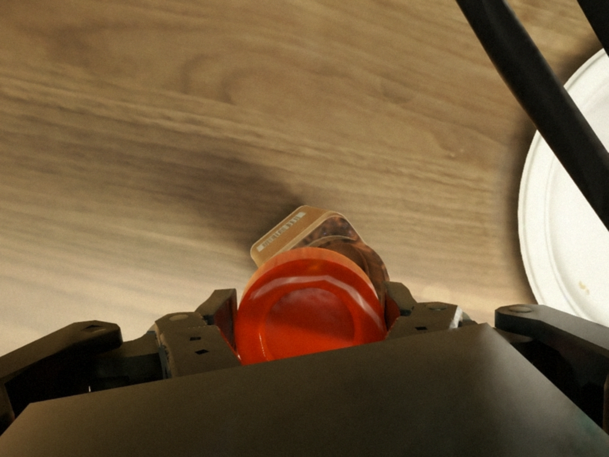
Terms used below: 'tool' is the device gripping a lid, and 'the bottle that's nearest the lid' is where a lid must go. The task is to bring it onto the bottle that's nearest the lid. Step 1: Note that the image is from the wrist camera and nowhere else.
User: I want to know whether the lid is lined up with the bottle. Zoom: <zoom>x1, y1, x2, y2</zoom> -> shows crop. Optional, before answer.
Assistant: <zoom>100, 77, 480, 457</zoom>
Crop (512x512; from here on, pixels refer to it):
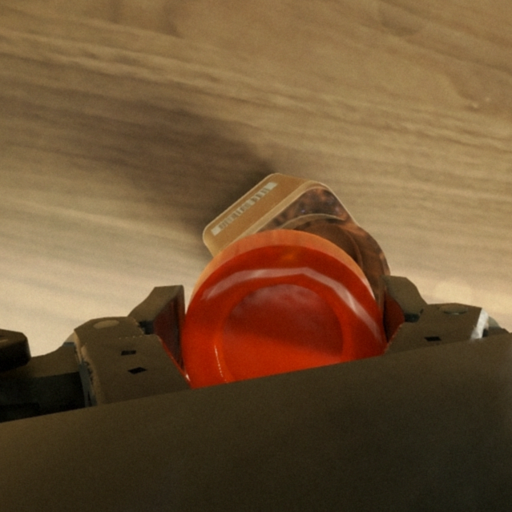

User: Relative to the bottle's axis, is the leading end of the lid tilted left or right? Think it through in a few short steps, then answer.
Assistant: Leading end at [282, 322]
10 mm back along its center line: [282, 336]
If it were straight, that would be at [290, 333]
The difference has a component of 7.4 px left
At about 4.46 px/mm, that's 7.4 / 4.46 = 1.7 mm
Its rear end leans asin(1.7 / 10) = 10° that way, so its leading end points right
=> right

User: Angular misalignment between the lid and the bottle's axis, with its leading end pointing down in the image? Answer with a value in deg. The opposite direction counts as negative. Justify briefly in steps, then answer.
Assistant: Leading end at [282, 322]
10 mm back along its center line: [282, 336]
If it were straight, that would be at [290, 333]
The difference has a component of 3.1 px down in the image
At about 4.46 px/mm, that's 3.1 / 4.46 = 0.7 mm
Its rear end leans asin(0.7 / 10) = 4° that way, so its leading end points up in the image
=> -4

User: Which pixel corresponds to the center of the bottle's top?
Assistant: [326, 283]

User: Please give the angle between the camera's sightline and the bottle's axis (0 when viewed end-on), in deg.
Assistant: 17

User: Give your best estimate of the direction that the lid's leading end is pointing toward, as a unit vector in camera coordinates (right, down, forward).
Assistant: [0.00, -0.15, 0.99]

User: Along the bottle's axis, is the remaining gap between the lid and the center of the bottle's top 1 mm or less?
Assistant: no

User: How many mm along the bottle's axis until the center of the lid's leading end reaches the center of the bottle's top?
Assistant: 32.8 mm

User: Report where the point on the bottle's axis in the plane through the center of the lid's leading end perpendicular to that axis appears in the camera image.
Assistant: [359, 309]

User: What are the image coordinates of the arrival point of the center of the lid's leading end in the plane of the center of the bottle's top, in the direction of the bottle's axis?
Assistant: [261, 294]

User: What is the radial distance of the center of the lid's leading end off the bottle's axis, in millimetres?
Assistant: 18.8
